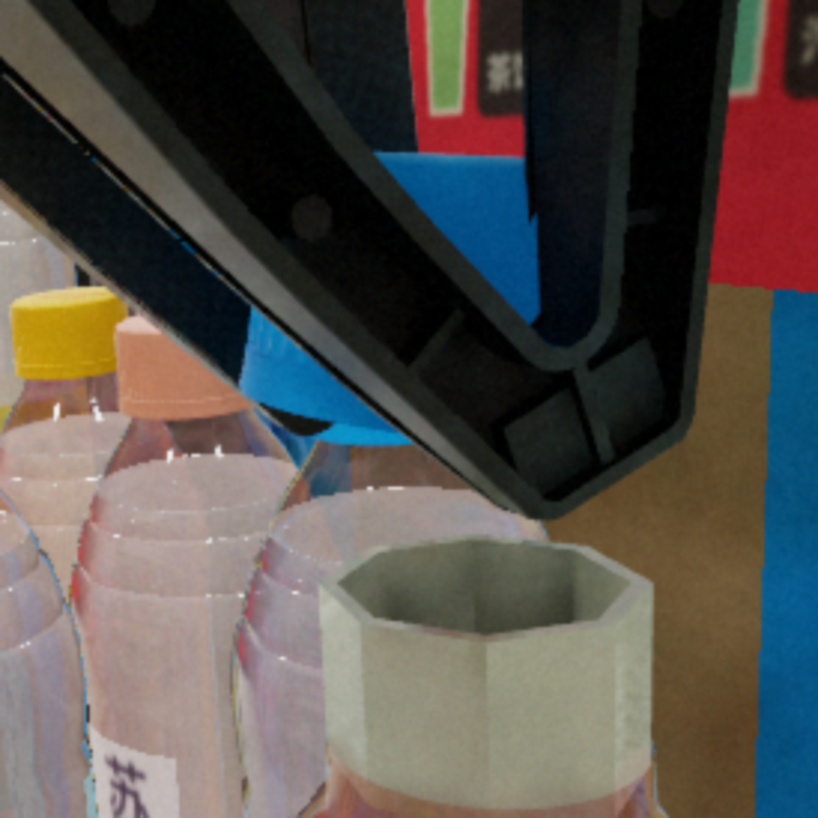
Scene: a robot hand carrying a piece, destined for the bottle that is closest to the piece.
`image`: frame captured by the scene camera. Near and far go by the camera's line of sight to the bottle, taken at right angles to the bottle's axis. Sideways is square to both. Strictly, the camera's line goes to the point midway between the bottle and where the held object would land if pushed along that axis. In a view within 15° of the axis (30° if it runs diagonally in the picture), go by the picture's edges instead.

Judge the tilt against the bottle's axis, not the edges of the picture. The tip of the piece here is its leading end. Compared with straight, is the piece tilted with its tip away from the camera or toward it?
It's tilted with its tip toward the camera.

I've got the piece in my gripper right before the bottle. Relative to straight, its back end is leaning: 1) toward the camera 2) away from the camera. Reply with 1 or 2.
2

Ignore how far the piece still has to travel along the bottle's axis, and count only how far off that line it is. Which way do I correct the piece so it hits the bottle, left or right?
right

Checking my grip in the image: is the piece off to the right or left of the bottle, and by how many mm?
Left, 3 mm

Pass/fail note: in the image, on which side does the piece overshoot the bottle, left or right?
Left

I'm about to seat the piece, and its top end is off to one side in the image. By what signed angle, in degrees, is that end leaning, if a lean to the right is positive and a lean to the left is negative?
9°
